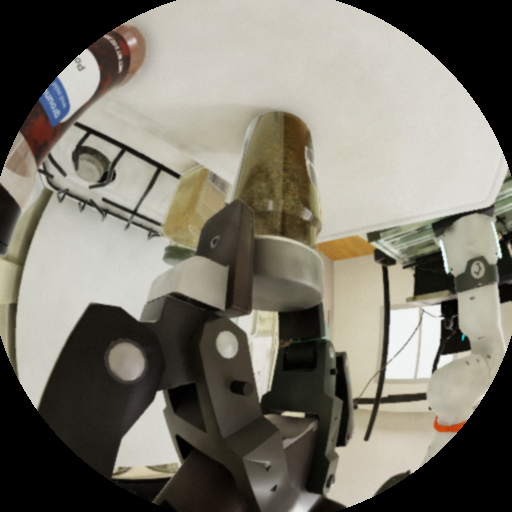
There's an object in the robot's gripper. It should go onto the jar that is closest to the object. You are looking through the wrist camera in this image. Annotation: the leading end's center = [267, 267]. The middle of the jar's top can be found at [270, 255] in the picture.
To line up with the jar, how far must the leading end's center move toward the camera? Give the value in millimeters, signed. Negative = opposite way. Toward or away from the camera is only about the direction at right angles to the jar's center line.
-0.6
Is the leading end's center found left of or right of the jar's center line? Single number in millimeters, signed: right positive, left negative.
-0.8
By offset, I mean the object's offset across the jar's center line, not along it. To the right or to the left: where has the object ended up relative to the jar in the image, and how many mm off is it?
To the left, 0.8 mm
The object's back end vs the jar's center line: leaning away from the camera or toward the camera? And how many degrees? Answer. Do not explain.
Toward, 10.0 degrees
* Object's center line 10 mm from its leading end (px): [265, 290]
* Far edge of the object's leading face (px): [266, 286]
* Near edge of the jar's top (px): [272, 234]
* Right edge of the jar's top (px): [316, 259]
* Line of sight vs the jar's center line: 69.9 degrees
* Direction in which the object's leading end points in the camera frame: [0.11, -0.86, 0.49]
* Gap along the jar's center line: 5.6 mm
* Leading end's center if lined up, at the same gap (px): [269, 268]
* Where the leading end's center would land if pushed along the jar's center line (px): [269, 254]
